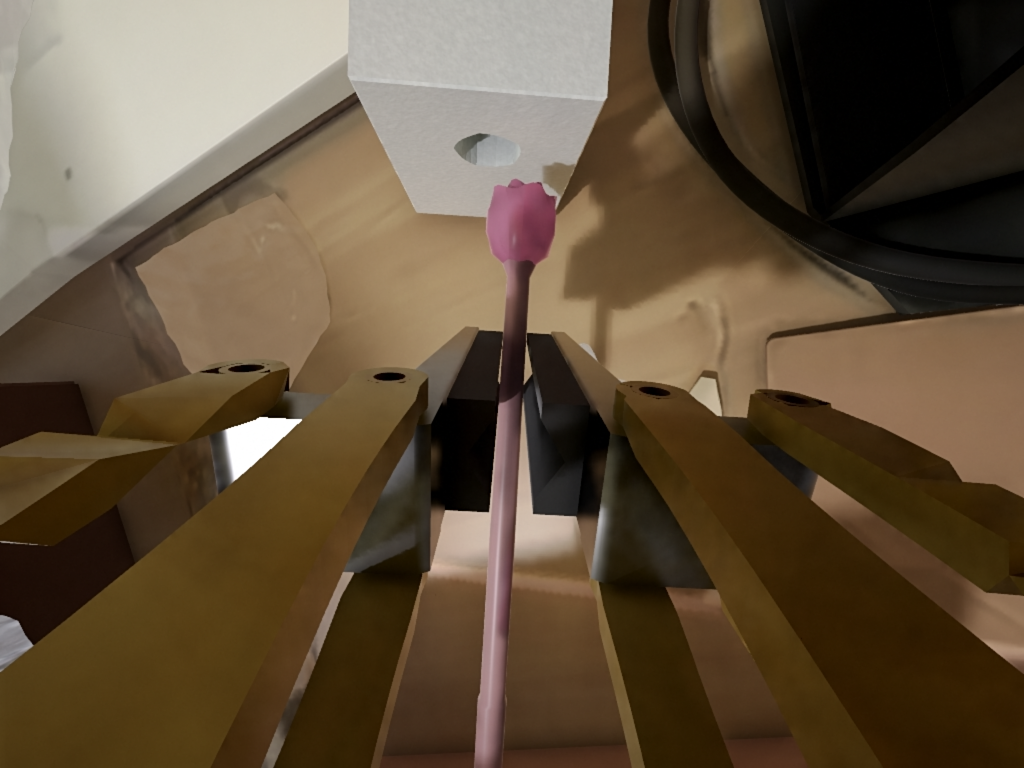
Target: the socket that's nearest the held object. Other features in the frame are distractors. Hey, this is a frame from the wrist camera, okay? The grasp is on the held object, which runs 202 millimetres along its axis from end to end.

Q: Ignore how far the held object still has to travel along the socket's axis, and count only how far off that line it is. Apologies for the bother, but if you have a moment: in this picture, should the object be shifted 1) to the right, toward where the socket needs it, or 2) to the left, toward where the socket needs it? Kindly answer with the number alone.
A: 2
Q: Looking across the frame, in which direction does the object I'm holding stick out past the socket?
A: To the right.
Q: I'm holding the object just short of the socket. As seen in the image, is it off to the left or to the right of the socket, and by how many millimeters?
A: To the right, 11.4 mm
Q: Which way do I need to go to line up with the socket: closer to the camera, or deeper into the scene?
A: Deeper into the scene.
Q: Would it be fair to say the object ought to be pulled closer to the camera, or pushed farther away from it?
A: pushed
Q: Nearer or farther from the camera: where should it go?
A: farther
